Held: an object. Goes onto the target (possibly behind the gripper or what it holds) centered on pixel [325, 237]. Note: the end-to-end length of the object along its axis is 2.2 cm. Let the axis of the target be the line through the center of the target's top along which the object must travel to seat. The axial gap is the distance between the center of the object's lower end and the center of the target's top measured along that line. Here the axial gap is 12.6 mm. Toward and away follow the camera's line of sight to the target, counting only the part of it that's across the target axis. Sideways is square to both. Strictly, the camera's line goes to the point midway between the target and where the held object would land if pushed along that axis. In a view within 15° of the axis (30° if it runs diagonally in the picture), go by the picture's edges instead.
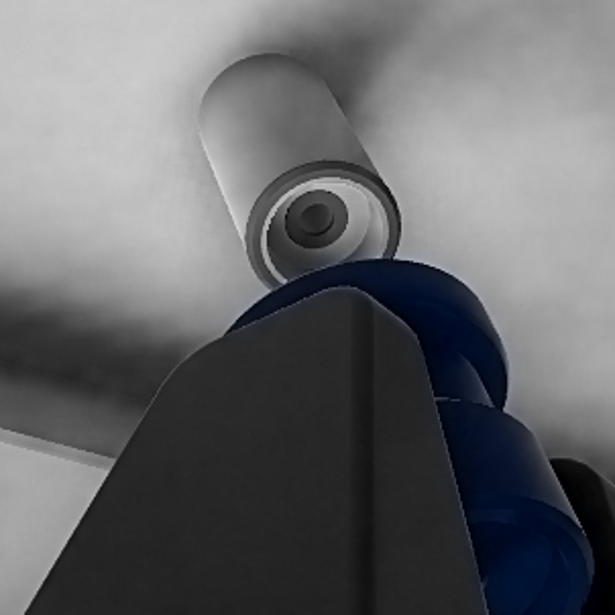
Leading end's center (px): (343, 369)
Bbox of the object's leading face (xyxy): [195, 251, 489, 478]
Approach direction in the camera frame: [-0.13, -0.37, 0.92]
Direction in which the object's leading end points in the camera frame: [-0.21, -0.59, 0.78]
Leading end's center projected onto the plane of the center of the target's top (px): (292, 255)
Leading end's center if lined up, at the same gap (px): (380, 349)
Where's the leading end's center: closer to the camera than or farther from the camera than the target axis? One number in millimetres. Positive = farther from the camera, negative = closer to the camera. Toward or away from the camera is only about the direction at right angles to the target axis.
0
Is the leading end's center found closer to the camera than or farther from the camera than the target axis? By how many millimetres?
0 mm
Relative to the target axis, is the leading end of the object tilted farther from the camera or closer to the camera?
Closer
